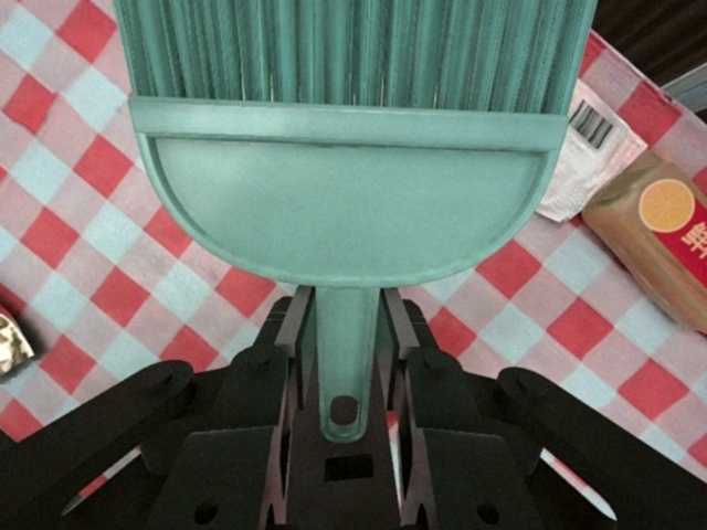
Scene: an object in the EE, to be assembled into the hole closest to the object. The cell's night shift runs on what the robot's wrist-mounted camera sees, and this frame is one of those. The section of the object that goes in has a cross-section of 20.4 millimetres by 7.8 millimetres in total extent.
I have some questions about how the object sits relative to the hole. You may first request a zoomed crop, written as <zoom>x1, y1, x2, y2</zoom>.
<zoom>230, 260, 500, 530</zoom>
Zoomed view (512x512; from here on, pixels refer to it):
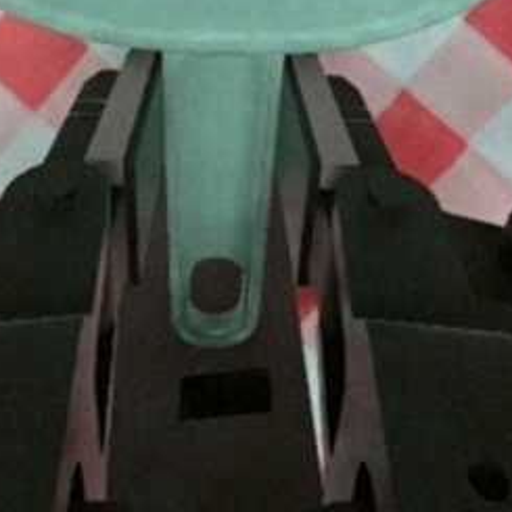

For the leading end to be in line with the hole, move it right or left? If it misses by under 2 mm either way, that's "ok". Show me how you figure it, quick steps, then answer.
Leading end at [214, 334], hole at [224, 393]
Gap along the axis ≈ 22.6 mm
Pushed straight in, it lands at [227, 395]
Its miss has a component of 2.1 px right
Scale that way ≈ 3.97 px/mm
Offset = 2.1 / 3.97 = 0.5 mm
Answer: ok

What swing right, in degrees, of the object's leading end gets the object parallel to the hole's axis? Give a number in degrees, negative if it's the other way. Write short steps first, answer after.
Leading end at [214, 334]
50 mm back along its center line: [219, 162]
If it were straight, that would be at [177, 164]
The difference has a component of 41.5 px right
At about 4.87 px/mm, that's 41.5 / 4.87 = 8.5 mm
Its tail end leans asin(8.5 / 50) = 10° that way, so its leading end points left
Answer: 10

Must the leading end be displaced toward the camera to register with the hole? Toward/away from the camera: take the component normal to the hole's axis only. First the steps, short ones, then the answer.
Leading end at [214, 334], hole at [224, 393]
Gap along the axis ≈ 22.6 mm
Pushed straight in, it lands at [227, 395]
Its miss has a component of 3.2 px toward the camera
Scale that way ≈ 3.93 px/mm
Offset = 3.2 / 3.93 = 0.8 mm
Answer: No

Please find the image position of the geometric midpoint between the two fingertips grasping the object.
[221, 108]

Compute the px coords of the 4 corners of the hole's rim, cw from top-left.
[181, 376], [269, 366], [272, 411], [177, 421]

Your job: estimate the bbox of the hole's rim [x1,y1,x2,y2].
[177, 366, 272, 421]

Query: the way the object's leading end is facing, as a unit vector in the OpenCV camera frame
[-0.04, 0.93, 0.36]
